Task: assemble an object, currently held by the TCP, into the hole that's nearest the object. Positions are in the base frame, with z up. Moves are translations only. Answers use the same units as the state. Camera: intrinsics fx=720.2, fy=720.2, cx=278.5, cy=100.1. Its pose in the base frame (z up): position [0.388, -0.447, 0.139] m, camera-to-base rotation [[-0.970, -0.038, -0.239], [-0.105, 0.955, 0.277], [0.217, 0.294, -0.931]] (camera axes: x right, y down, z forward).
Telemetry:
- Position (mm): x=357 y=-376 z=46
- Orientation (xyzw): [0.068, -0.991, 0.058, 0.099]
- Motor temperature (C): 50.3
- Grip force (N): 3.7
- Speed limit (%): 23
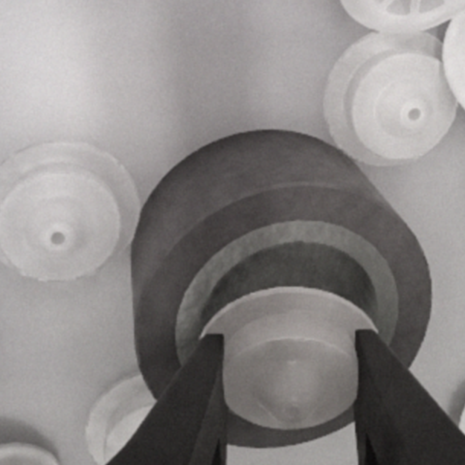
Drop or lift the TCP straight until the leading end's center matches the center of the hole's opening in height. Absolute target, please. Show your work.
Now at x=357 y=-376 z=46
Move by x=0 y=0 z=-8
x: 357 + 0 = 357
y: -376 + 0 = -376
z: 46 - 8 = 38
=> x=357 y=-376 z=38
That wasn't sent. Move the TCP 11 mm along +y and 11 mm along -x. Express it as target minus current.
x=-11 y=11 z=0
